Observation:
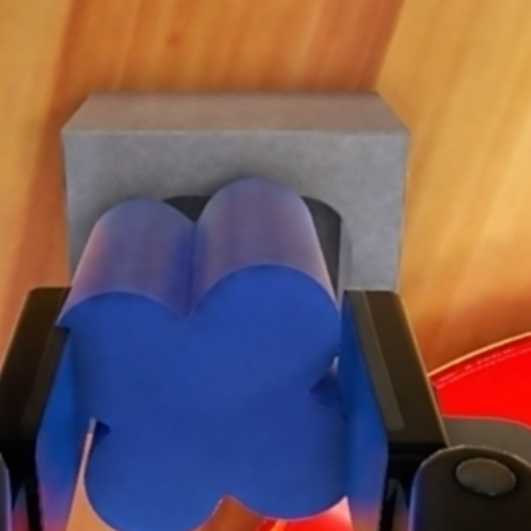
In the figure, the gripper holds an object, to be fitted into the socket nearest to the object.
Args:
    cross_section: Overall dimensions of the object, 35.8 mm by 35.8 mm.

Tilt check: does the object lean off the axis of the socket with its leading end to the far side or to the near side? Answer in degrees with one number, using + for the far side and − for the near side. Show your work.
Leading end at (210, 294)
30 mm back along its center line: (208, 379)
If it were straight, that would be at (205, 377)
The difference has a component of 1.8 px to the far side
At about 6.81 px/mm, that's 1.8 / 6.81 = 0.3 mm
Its rear end leans asin(0.3 / 30) = 1° that way, so its leading end points to the near side
So: -1
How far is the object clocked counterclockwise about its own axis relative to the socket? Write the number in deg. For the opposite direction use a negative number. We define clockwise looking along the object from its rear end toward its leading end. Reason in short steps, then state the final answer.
Across its leading end, its midline runs from (103, 313) to (320, 274)
Matched to the socket, that would run from (100, 294) to (321, 294)
So it's rolled about 11° counterclockwise
So: +11
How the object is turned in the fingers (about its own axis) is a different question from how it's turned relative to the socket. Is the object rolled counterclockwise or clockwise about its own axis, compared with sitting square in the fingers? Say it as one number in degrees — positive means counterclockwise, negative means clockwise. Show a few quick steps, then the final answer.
Across its leading end, its midline runs from (103, 313) to (320, 274)
Square in the fingers, that would run from (100, 293) to (321, 294)
So it's rolled about 11° counterclockwise
So: +11
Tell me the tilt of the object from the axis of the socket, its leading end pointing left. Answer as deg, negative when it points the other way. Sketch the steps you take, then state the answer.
Leading end at (210, 294)
30 mm back along its center line: (208, 379)
If it were straight, that would be at (205, 377)
The difference has a component of 3.4 px right
At about 7.58 px/mm, that's 3.4 / 7.58 = 0.4 mm
Its rear end leans asin(0.4 / 30) = 1° that way, so its leading end points left
So: +1
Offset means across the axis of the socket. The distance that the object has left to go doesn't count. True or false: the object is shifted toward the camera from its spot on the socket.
True
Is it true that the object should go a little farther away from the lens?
Yes
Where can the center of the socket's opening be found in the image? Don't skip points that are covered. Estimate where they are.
(239, 301)
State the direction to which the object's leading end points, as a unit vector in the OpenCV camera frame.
[0.02, -0.38, 0.92]
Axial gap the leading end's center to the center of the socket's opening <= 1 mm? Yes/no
no
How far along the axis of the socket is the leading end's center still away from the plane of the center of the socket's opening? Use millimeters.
4.6 mm
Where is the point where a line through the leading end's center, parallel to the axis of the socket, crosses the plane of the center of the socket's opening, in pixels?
(211, 284)
